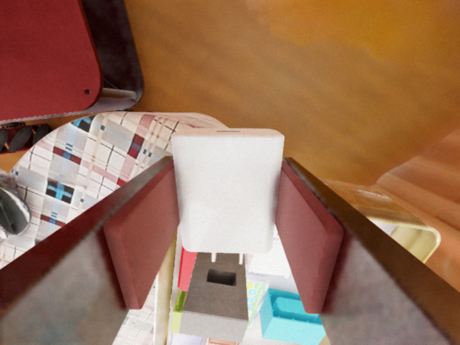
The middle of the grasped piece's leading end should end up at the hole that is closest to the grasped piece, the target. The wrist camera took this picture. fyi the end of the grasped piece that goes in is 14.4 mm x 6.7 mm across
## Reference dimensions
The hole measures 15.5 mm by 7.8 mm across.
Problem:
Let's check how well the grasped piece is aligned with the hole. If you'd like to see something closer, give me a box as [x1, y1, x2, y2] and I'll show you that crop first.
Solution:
[120, 145, 320, 345]
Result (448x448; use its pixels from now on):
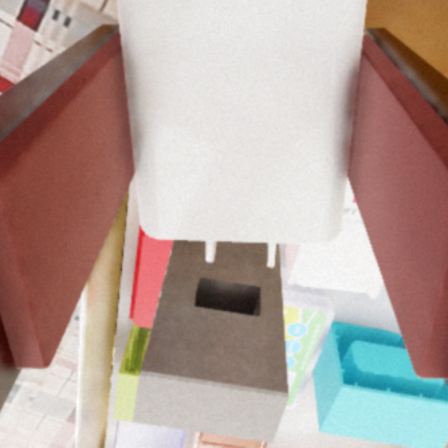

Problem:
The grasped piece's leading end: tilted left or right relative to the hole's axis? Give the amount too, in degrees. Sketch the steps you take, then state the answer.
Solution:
Leading end at (240, 259)
50 mm back along its center line: (241, 32)
If it were straight, that would be at (294, 38)
The difference has a component of 53.1 px left
At about 5.89 px/mm, that's 53.1 / 5.89 = 9.0 mm
Its rear end leans asin(9.0 / 50) = 10° that way, so its leading end points right
So: 10 deg right

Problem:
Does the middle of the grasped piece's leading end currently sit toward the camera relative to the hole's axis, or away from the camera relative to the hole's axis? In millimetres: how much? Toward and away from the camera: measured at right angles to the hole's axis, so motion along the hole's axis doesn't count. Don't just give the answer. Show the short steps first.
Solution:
Leading end at (240, 259), hole at (228, 296)
Gap along the axis ≈ 16.7 mm
Pushed straight in, it lands at (227, 314)
Its miss has a component of 17.9 px toward the camera
Scale that way ≈ 3.9 px/mm
Offset = 17.9 / 3.9 = 4.6 mm
So: 4.6 mm toward

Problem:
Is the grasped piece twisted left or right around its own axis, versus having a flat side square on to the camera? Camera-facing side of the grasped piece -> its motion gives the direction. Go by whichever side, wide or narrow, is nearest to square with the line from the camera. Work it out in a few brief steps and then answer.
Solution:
Across its leading end, its midline runs from (207, 257) to (274, 261)
Square to the camera, that would run from (207, 259) to (274, 259)
So it's rolled about 5° left
So: Left

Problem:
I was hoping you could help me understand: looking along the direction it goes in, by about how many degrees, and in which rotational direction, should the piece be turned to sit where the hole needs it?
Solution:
3° counterclockwise

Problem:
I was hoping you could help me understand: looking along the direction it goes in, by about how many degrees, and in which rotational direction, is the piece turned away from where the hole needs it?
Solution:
3° clockwise
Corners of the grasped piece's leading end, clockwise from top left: (209, 247), (274, 251), (274, 272), (205, 268)
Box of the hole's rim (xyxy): [193, 276, 260, 316]
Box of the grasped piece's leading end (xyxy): [205, 247, 274, 272]
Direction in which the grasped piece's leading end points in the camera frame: [-0.01, 0.94, 0.35]
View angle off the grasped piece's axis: 44 deg
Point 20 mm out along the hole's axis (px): (244, 231)
